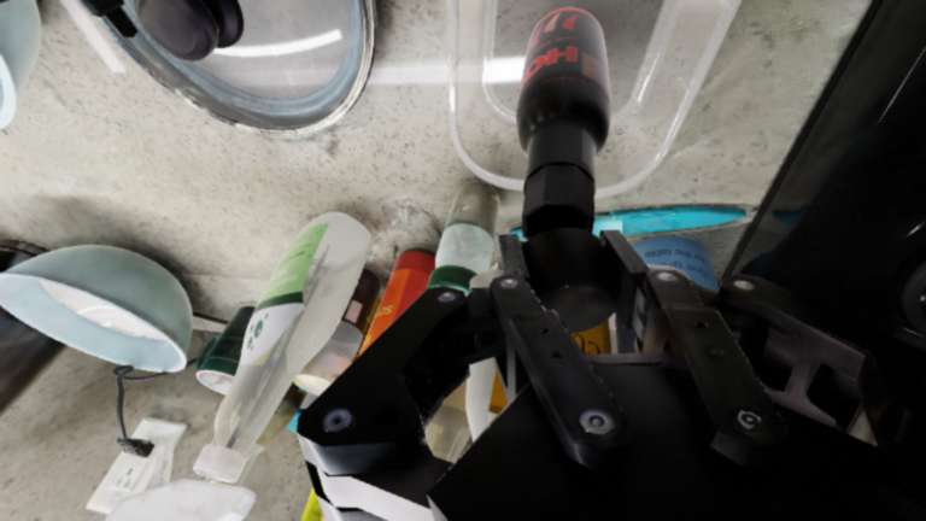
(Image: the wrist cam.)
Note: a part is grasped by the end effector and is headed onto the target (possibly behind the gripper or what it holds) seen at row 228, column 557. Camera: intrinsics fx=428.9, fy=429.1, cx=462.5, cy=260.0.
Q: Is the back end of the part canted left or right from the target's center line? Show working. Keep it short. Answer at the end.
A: Leading end at [557, 257]
20 mm back along its center line: [566, 300]
If it were straight, that would be at [555, 299]
The difference has a component of 11.2 px right
At about 2.86 px/mm, that's 11.2 / 2.86 = 3.9 mm
Its back end leans asin(3.9 / 20) = 11° that way, so its leading end points left
Answer: right

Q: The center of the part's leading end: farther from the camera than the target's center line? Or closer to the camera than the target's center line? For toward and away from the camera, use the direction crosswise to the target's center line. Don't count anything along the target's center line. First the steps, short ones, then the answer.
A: Leading end at [557, 257], target at [557, 228]
Gap along the axis ≈ 9.5 mm
Pushed straight on, it lands at [558, 239]
Its miss has a component of 11.8 px farther from the camera
Scale that way ≈ 1.76 px/mm
Offset = 11.8 / 1.76 = 6.7 mm
Answer: farther

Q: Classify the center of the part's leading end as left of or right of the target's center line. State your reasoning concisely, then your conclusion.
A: Leading end at [557, 257], target at [557, 228]
Gap along the axis ≈ 9.5 mm
Pushed straight on, it lands at [558, 239]
Its miss has a component of 2.2 px right
Scale that way ≈ 2.57 px/mm
Offset = 2.2 / 2.57 = 0.9 mm
Answer: right
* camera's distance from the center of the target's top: 17.3 cm
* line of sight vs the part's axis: 51°
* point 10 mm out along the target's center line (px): [555, 246]
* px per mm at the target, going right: 2.6
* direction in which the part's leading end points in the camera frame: [-0.02, -0.77, 0.64]
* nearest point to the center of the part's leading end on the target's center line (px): [555, 245]
